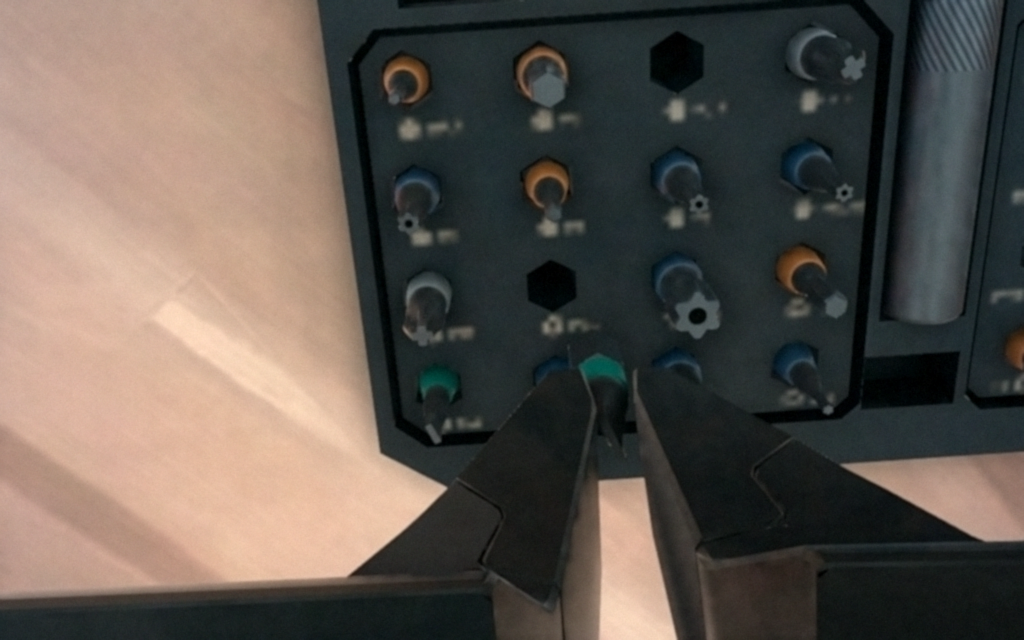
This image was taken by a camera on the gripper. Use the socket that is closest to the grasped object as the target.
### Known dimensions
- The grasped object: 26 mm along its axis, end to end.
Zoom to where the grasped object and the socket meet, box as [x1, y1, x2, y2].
[430, 130, 780, 480]
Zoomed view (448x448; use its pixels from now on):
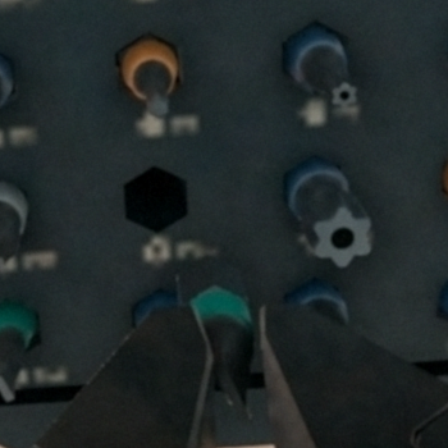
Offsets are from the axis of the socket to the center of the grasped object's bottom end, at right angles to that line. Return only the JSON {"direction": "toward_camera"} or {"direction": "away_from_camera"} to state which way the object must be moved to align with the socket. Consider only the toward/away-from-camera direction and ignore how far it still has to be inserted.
{"direction": "toward_camera"}
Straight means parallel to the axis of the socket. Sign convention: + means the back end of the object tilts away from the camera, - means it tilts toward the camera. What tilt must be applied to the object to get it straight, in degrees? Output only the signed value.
+3.8
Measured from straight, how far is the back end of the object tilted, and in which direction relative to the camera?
3.8°, toward the camera
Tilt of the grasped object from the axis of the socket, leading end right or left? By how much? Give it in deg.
right, 0.5°
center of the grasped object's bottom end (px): (207, 285)
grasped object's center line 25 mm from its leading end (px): (233, 393)
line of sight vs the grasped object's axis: 21.7°
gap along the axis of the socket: 13.4 mm
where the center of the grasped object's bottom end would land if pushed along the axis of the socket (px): (195, 236)
